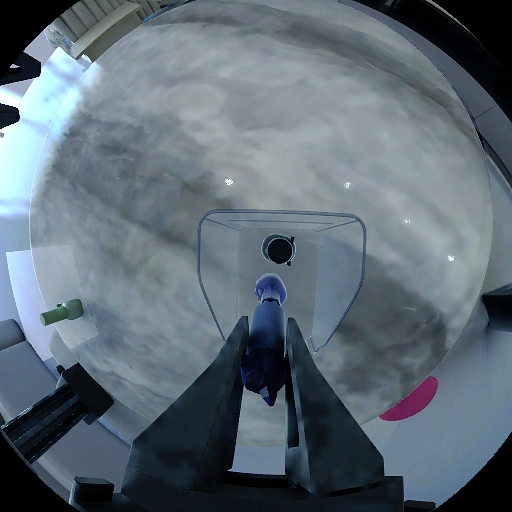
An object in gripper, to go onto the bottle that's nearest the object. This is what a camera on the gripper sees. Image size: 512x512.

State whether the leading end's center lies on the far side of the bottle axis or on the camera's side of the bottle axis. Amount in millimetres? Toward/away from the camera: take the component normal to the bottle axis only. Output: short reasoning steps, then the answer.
Leading end at (268, 315), bottle at (270, 307)
Gap along the axis ≈ 27.9 mm
Pushed straight on, it lands at (269, 303)
Its miss has a component of 3.7 px towards the camera
Scale that way ≈ 1.26 px/mm
Offset = 3.7 / 1.26 = 2.9 mm
=> 2.9 mm to the camera's side
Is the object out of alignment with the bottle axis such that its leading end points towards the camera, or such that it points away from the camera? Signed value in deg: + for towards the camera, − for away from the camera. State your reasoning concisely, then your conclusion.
If it were straight, the object would be seen about 20° from end-on
It's seen about 34° from end-on
Its back end leans 34 - 20 = 14° away from the camera, so its leading end points towards the camera
=> 14
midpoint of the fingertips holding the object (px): (267, 323)
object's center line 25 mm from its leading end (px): (266, 341)
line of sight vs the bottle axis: 17°
